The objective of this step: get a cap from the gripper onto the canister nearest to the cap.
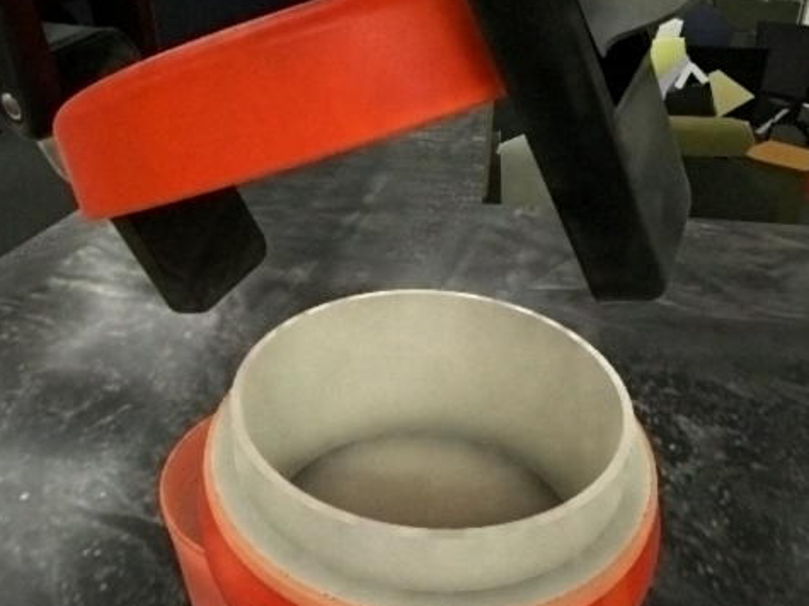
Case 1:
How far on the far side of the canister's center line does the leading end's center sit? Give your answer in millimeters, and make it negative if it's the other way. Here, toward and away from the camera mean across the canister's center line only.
4.0

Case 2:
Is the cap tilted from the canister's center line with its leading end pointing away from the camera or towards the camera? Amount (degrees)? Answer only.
10° towards

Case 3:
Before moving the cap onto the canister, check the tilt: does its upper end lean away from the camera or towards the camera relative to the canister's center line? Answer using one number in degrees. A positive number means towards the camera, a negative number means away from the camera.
-10

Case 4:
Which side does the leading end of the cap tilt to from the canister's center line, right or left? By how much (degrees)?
19° right

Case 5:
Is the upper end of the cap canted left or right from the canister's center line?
left

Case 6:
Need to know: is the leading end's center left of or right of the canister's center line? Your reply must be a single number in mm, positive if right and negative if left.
-13.8
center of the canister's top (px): (429, 380)
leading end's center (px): (344, 132)
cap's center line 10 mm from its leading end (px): (323, 66)
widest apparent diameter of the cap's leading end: 540 px
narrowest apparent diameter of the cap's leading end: 30 px
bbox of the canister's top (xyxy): [232, 289, 635, 538]
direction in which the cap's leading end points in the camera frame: [0.30, 0.93, 0.19]

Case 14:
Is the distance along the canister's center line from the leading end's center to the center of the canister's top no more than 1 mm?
no
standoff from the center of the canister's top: 40.4 mm
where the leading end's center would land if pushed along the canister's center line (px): (347, 364)
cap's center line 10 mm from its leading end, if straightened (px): (344, 63)
